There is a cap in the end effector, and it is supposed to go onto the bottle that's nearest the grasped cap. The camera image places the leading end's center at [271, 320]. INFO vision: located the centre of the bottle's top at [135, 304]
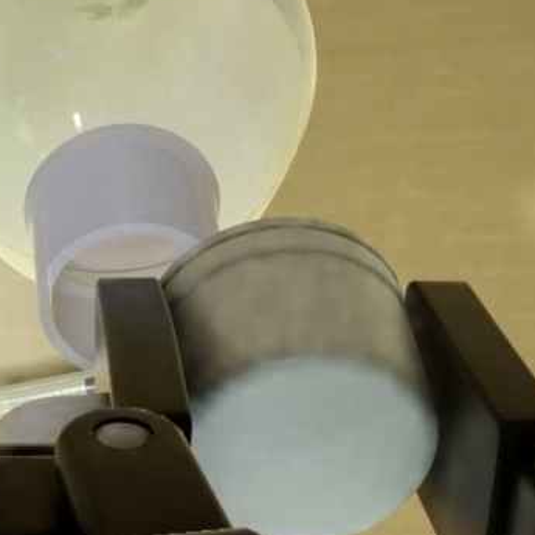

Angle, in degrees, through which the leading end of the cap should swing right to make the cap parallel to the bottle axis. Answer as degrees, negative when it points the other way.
0
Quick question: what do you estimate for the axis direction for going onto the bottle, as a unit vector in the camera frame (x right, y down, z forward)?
[0.00, -0.57, 0.82]
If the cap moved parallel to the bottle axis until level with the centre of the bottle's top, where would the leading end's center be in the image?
[263, 289]
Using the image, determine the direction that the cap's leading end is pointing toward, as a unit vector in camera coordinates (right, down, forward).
[0.01, -0.58, 0.82]
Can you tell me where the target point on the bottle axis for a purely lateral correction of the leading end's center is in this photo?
[138, 335]
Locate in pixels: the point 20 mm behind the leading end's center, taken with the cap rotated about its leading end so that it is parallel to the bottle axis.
[297, 427]
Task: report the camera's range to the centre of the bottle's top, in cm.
17.8 cm
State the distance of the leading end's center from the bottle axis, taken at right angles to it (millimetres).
16.4 mm
